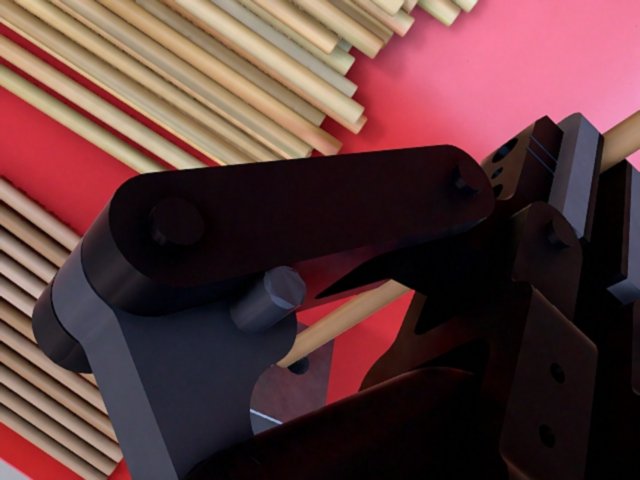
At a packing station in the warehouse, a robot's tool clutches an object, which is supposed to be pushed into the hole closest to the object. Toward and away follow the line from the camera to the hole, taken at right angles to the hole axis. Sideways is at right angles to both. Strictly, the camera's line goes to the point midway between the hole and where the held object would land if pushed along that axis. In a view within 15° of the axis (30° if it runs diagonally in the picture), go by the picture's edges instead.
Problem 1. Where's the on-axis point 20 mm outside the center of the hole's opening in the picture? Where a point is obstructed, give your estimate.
(329, 334)

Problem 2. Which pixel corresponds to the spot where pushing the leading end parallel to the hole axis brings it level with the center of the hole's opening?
(277, 361)

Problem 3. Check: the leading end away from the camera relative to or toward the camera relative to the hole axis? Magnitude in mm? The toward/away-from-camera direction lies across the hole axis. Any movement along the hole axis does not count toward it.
Toward, 6.6 mm

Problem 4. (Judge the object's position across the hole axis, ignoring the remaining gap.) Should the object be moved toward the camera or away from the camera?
away from the camera

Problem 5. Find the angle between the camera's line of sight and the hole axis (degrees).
40 degrees

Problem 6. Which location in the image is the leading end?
(281, 358)

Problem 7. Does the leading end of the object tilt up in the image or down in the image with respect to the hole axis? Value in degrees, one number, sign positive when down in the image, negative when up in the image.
-4

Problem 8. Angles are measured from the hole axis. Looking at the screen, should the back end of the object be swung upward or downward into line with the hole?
upward

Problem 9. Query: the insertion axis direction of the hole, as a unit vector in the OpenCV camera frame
[-0.53, 0.53, 0.66]

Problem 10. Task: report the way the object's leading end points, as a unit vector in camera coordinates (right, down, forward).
[-0.57, 0.46, 0.68]

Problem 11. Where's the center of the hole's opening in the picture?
(296, 360)

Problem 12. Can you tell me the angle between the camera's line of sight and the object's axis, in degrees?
39 degrees

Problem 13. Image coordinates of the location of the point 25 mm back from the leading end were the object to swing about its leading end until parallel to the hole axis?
(322, 323)
